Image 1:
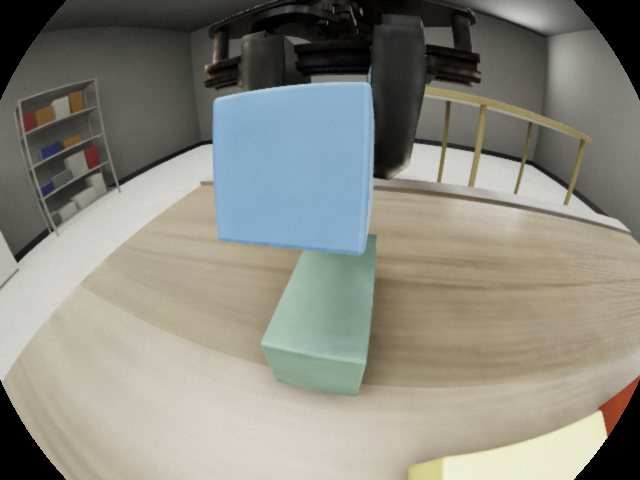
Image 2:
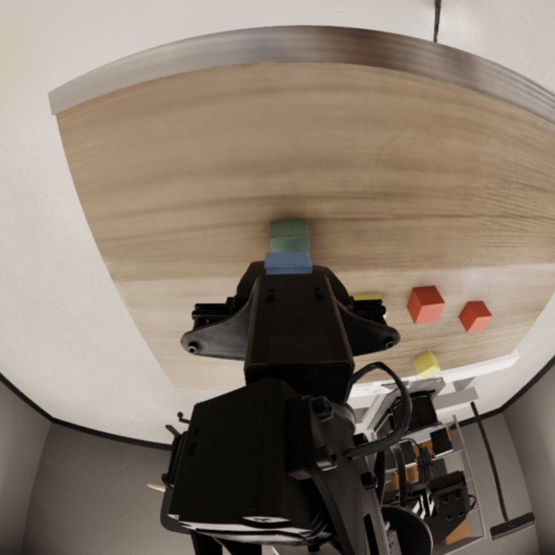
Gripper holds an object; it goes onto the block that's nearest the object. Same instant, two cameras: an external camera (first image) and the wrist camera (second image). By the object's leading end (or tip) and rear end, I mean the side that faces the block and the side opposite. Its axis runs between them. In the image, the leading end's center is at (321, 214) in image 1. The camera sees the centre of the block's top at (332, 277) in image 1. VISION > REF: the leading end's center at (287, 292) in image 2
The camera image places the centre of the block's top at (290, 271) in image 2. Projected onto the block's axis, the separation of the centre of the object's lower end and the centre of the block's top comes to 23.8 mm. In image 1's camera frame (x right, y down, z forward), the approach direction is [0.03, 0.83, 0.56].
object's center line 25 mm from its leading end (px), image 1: (323, 128)
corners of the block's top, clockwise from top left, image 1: (312, 227), (377, 233), (367, 364), (257, 344)
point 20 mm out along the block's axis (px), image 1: (332, 227)
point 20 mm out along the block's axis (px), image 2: (291, 289)
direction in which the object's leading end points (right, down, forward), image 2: [0.01, -0.40, 0.92]
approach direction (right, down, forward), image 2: [-0.02, -0.64, 0.77]
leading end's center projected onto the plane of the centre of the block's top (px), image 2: (286, 271)
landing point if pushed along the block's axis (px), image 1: (323, 275)
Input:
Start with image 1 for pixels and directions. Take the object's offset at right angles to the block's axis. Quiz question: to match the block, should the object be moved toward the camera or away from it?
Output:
Toward it
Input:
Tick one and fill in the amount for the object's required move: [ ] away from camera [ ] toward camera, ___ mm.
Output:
Toward camera, 1 mm
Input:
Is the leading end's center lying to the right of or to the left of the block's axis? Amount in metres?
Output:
left, 0.003 m
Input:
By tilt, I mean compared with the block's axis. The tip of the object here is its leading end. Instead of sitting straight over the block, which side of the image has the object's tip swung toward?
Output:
Left
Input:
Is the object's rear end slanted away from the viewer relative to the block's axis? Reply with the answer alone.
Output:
yes
